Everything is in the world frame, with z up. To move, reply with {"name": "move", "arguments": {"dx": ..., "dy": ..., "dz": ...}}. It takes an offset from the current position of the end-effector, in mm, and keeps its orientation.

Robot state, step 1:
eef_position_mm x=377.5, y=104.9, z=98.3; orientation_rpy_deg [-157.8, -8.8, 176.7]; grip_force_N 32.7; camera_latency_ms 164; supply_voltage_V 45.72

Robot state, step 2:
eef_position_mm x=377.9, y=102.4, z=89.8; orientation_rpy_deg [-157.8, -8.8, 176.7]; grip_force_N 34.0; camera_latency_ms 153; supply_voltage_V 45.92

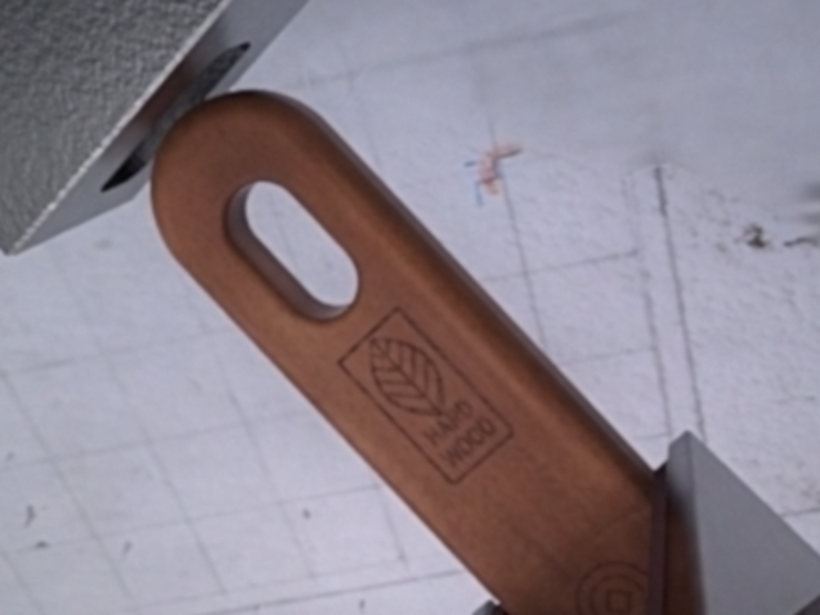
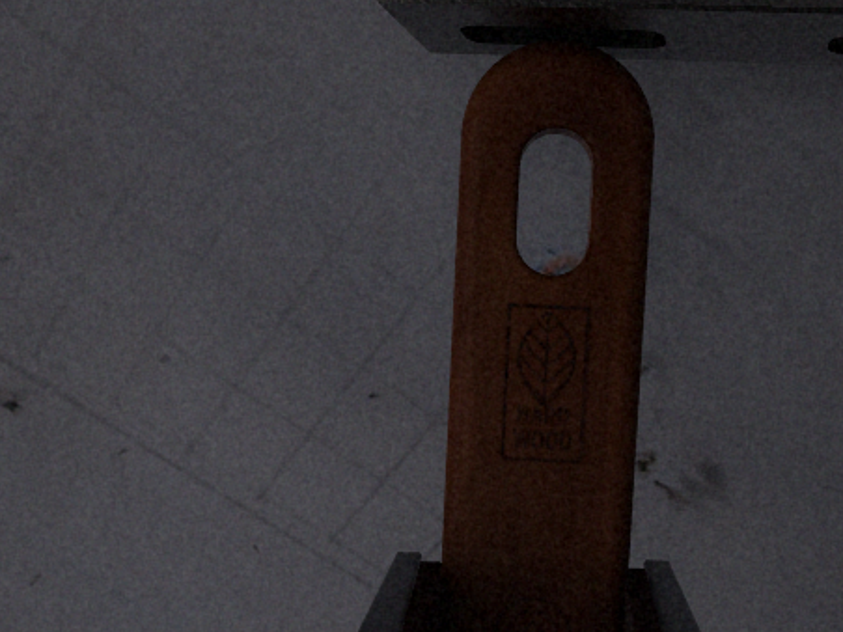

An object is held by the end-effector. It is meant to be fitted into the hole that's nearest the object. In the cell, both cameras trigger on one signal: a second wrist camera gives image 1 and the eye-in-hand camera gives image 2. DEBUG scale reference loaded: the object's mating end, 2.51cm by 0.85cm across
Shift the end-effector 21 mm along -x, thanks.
{"name": "move", "arguments": {"dx": -21.0, "dy": 0.0, "dz": 0.0}}
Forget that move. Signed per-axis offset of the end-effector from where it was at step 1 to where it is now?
x=0.4, y=-2.5, z=-8.5
